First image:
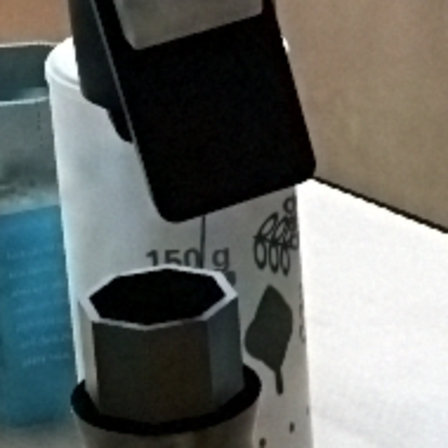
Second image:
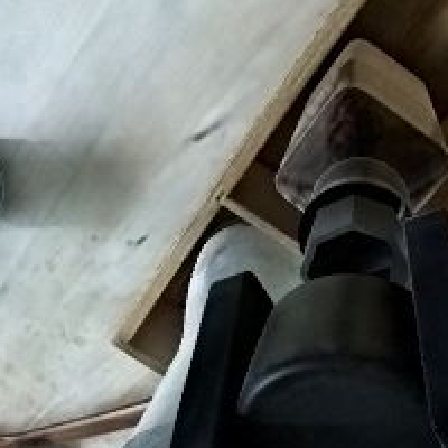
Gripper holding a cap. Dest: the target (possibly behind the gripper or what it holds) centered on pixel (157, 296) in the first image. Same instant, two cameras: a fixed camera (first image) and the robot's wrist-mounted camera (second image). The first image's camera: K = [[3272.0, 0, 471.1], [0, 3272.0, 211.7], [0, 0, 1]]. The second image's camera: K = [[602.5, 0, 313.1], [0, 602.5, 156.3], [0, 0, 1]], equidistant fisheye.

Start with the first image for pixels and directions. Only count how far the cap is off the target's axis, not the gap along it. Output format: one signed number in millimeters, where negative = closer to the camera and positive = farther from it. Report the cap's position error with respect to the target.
-2

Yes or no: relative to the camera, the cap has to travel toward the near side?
No

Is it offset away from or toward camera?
Toward

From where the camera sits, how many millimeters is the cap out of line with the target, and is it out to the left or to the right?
6 mm, to the right

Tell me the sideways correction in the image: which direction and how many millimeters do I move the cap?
Left, 6 mm

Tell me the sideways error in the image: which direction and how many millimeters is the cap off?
Right, 6 mm
